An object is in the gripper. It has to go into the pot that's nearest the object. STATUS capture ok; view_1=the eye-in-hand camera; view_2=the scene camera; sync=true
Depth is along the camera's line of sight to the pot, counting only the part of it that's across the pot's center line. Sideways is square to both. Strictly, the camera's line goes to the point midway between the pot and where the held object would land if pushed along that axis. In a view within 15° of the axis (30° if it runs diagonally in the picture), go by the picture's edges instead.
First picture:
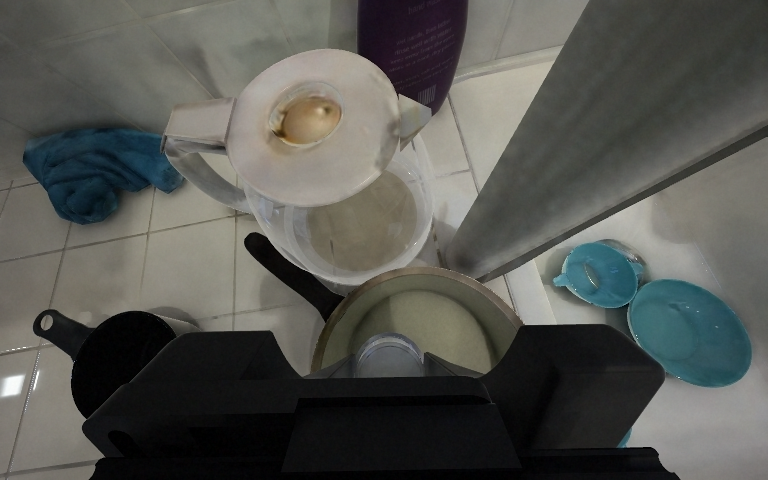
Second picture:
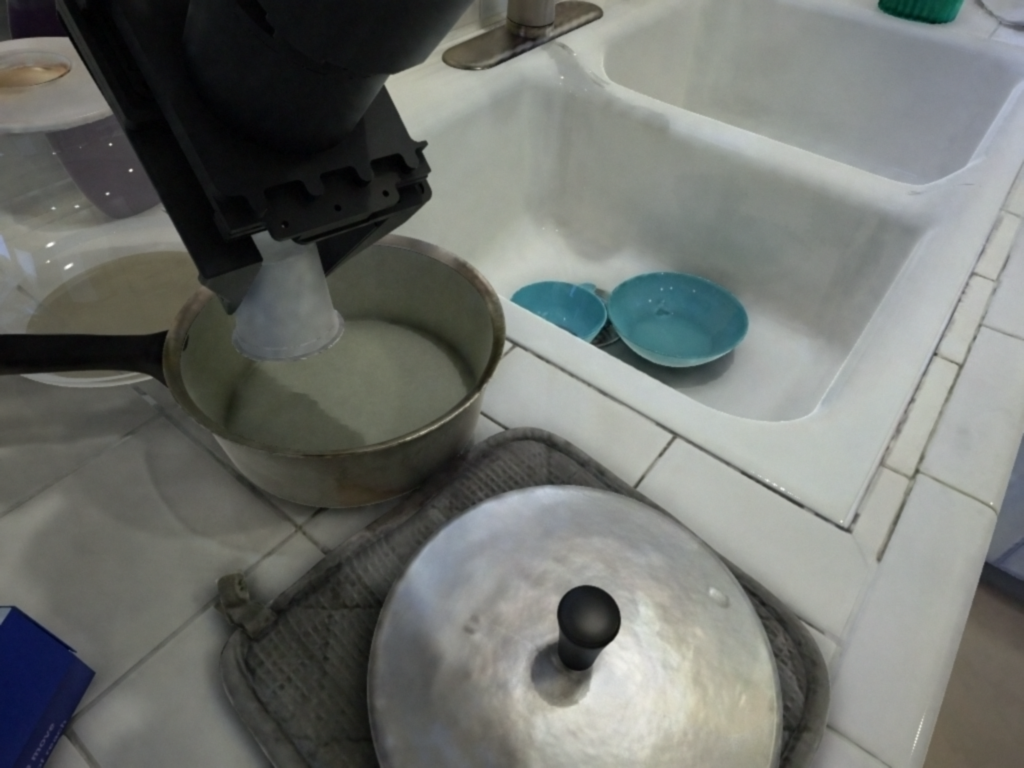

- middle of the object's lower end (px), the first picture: (389,372)
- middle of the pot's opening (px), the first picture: (423,383)
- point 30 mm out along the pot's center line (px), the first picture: (426,398)
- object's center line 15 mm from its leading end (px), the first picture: (389,374)
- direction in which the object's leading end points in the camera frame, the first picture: [0.02, 0.40, 0.92]
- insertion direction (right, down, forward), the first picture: [0.10, 0.29, 0.95]
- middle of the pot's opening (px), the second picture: (340,325)
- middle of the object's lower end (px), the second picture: (289,330)
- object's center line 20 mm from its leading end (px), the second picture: (280,294)
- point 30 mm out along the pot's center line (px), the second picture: (331,277)
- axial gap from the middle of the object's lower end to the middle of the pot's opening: 5.0 mm
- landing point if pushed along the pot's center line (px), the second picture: (291,338)
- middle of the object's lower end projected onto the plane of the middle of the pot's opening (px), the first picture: (390,370)

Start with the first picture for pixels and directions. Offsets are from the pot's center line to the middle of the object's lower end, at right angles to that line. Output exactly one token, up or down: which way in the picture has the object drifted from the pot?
up

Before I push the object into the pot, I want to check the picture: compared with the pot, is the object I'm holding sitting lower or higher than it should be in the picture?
higher

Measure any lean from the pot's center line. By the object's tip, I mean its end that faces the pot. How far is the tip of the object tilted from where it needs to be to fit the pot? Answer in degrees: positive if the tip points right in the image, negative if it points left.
-5°

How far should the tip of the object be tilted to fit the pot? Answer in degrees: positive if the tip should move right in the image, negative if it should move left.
+5°

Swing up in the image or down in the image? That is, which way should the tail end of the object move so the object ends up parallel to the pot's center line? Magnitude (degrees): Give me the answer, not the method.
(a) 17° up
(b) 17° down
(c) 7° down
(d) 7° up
c

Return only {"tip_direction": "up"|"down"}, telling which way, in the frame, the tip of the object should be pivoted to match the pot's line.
{"tip_direction": "up"}

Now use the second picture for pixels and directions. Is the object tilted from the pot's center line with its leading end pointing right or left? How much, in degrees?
2° left

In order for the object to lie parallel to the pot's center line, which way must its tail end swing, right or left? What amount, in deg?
2° left
